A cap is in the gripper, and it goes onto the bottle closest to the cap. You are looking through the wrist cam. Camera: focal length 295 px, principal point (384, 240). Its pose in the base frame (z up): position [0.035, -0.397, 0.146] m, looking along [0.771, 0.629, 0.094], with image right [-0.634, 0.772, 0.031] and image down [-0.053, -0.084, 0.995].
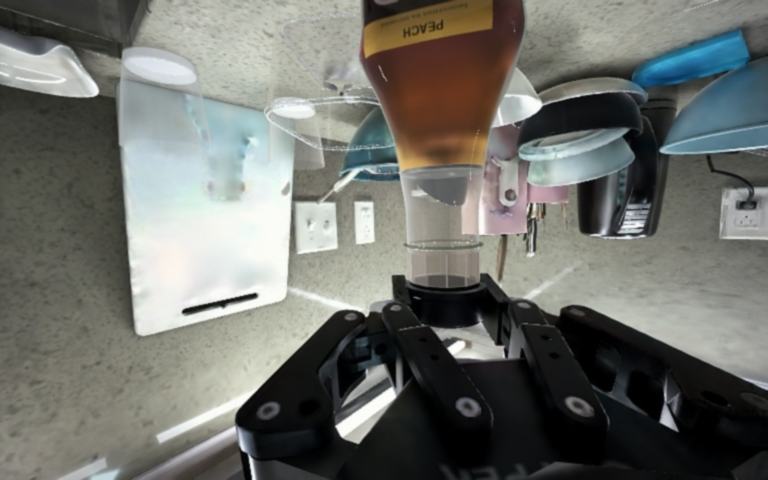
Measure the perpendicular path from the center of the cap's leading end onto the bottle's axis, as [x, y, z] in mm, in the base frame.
[-2.6, -3.8, 0.0]

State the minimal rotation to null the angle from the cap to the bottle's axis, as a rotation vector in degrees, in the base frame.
[0, 0, 0]

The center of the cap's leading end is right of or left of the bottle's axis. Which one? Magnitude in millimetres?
Right, 0.4 mm

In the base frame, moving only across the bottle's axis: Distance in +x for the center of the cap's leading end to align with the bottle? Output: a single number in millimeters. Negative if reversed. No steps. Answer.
-2.6

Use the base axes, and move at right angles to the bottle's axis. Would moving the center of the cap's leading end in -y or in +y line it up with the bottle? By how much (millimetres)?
-y, 3.8 mm

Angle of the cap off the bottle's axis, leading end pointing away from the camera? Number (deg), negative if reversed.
0

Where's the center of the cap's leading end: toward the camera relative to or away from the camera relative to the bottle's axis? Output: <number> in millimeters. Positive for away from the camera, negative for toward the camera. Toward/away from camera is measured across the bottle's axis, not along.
4.6

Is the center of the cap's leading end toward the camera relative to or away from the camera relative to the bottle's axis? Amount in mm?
Away, 4.6 mm
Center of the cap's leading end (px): (444, 282)
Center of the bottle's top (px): (443, 278)
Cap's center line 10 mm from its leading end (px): (444, 301)
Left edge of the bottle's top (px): (408, 278)
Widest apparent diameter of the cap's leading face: 82 px
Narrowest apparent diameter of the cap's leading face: 19 px
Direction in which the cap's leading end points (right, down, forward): [-0.02, -1.00, -0.09]
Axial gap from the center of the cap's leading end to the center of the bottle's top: 3.1 mm
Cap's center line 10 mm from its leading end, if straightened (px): (444, 301)
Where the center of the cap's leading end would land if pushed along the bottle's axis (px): (444, 276)
